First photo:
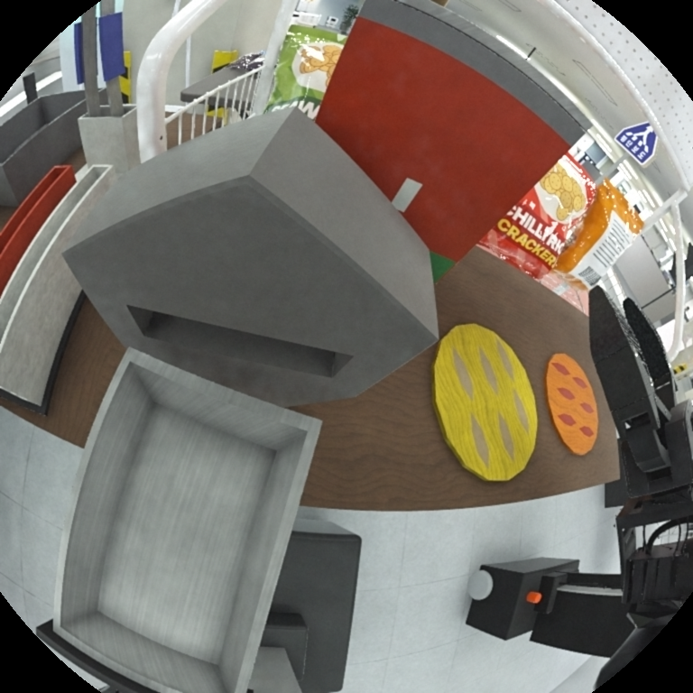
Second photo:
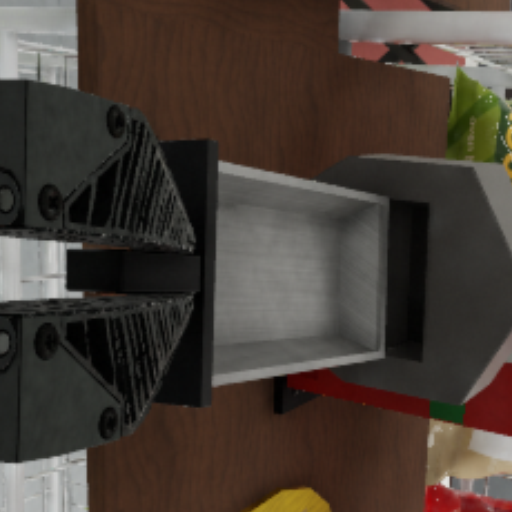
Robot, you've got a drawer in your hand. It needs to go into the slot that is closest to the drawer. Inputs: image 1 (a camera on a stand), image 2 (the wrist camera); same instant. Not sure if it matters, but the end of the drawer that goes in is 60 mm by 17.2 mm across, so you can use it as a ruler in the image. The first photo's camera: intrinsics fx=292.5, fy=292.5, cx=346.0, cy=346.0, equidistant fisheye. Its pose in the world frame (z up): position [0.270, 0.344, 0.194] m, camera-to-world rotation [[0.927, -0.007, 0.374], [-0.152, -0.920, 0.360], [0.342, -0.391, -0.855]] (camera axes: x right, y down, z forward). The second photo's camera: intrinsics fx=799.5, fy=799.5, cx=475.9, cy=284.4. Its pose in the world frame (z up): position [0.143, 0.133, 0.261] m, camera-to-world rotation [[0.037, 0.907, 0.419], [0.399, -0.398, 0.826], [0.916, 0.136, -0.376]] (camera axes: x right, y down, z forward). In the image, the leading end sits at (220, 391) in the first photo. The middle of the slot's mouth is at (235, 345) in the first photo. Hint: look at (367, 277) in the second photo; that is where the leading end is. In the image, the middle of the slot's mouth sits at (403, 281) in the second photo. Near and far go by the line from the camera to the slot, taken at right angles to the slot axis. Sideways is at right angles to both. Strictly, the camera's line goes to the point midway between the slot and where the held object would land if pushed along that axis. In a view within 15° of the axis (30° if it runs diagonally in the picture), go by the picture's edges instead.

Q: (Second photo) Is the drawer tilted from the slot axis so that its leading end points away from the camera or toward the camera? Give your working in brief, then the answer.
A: Leading end at (367, 277)
50 mm back along its center line: (286, 275)
If it were straight, that would be at (285, 302)
The difference has a component of 8.2 px toward the camera
At about 2.52 px/mm, that's 8.2 / 2.52 = 3.3 mm
Its back end leans asin(3.3 / 50) = 4° that way, so its leading end points away from the camera
Answer: Away
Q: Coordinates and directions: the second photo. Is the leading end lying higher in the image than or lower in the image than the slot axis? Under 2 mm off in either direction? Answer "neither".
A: Higher
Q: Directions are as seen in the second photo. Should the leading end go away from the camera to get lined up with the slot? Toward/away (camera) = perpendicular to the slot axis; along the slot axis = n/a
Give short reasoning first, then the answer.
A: The second photo: leading end at (367, 277), slot at (403, 281)
The first photo: leading end at (220, 391), slot at (235, 345)
Let g be the gap along the axis, d the offset away from the second photo's camera, and s the offset downward in the second photo
s ≈ -5.7 mm
In the second photo it looks 12.4 mm out along the axis: 0.5 g + 0.86 d + 0.02 s = 12.4
In the first photo it looks 14.1 mm out along the axis: 0.92 g + 0.34 d - 0.19 s = 14.1
Solving: g = 11.2 mm, d = 8.1 mm
Answer: No
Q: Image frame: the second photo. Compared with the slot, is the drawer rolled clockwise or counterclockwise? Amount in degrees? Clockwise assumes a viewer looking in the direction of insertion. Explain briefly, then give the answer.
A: Across its leading end, its midline runs from (364, 356) to (369, 197)
Matched to the slot, that would run from (357, 355) to (376, 197)
So it's rolled about 6° counterclockwise
Answer: Counterclockwise, 6°
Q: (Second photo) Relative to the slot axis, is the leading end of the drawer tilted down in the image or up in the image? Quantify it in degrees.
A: Down, 9°
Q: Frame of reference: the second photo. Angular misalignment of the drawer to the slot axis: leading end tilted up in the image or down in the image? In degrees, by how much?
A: Down, 9°
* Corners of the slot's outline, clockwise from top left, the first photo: (125, 304), (354, 355), (332, 378), (144, 336)
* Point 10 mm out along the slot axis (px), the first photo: (227, 379)
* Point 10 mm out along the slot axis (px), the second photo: (390, 285)
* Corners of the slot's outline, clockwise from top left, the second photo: (384, 198), (429, 203), (422, 362), (378, 354)
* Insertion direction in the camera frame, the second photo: [0.40, -0.17, 0.90]
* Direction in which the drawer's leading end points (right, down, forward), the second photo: [0.38, 0.00, 0.92]
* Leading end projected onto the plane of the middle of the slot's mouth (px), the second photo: (382, 272)
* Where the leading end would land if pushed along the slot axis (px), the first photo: (228, 356)
